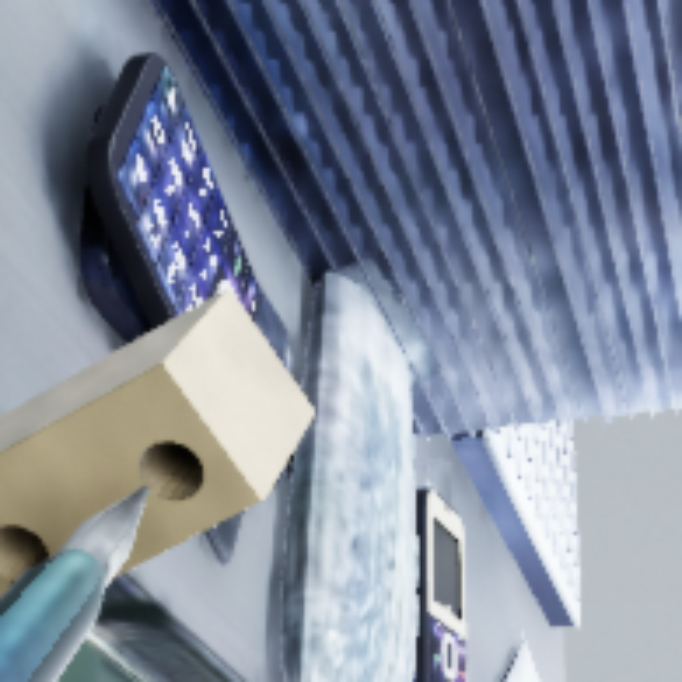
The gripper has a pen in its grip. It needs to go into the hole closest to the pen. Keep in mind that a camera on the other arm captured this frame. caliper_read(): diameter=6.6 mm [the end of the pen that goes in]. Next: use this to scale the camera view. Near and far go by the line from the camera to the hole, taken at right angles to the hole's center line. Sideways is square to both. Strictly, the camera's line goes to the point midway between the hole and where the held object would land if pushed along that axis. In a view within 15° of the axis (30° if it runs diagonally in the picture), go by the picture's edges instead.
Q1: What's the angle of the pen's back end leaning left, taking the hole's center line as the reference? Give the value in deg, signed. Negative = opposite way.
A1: 1
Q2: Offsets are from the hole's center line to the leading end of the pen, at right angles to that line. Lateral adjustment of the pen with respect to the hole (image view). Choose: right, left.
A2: Right
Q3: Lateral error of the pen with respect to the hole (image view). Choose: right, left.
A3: Left
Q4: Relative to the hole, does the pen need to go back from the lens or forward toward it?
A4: Forward toward the lens, 3.0 mm.
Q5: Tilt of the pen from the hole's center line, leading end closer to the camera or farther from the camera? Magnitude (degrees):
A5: 1° closer
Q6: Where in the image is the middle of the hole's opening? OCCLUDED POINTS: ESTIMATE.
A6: [171, 471]
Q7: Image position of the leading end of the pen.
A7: [145, 488]
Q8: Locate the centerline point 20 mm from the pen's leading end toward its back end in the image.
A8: [85, 564]
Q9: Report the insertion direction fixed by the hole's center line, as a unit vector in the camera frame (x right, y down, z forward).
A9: [0.03, -0.39, 0.92]
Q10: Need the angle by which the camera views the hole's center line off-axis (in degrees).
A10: 31
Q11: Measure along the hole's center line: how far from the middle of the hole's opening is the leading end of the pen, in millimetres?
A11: 2.0 mm
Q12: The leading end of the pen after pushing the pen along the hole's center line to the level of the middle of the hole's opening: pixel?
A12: [150, 481]
